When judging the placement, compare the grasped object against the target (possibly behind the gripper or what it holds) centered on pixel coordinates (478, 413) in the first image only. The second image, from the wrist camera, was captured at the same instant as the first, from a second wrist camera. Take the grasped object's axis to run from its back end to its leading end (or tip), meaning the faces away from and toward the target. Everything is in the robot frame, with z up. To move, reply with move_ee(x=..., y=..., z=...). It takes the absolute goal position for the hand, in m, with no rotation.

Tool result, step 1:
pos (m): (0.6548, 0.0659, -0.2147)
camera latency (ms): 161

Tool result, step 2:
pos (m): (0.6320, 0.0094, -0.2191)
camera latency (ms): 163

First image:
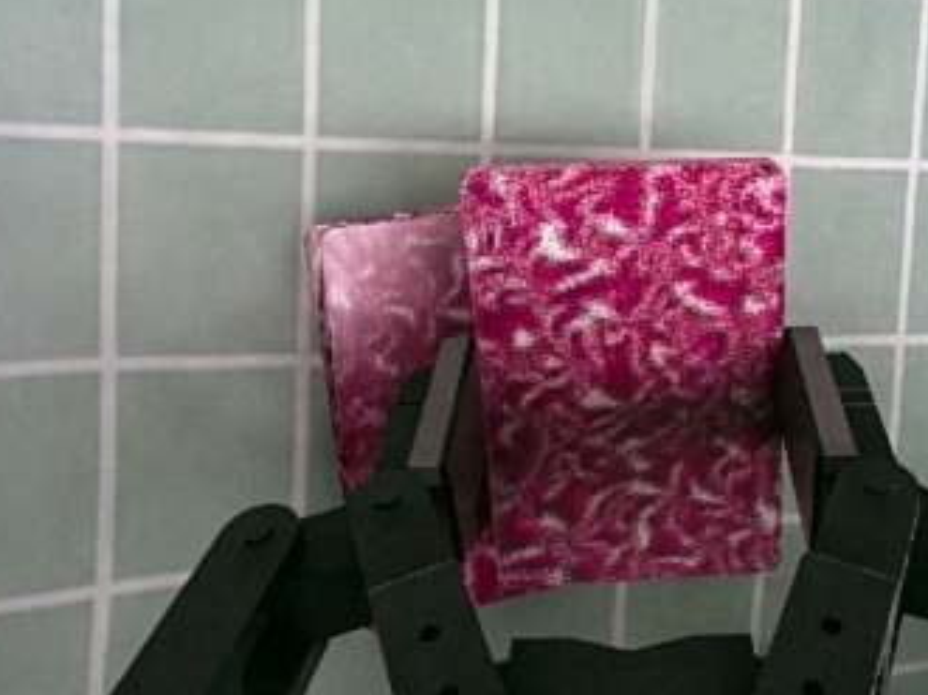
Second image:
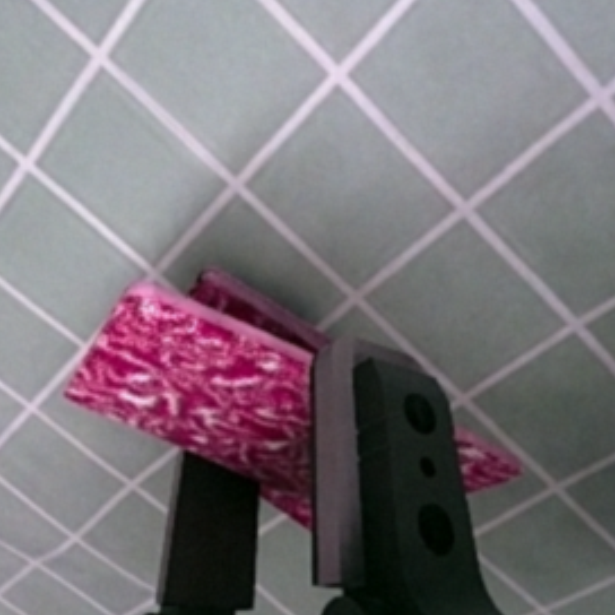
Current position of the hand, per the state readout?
(0.6320, 0.0094, -0.2191)
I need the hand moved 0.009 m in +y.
move_ee(x=0.6320, y=0.0184, z=-0.2191)
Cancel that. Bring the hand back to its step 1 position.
move_ee(x=0.6548, y=0.0659, z=-0.2147)
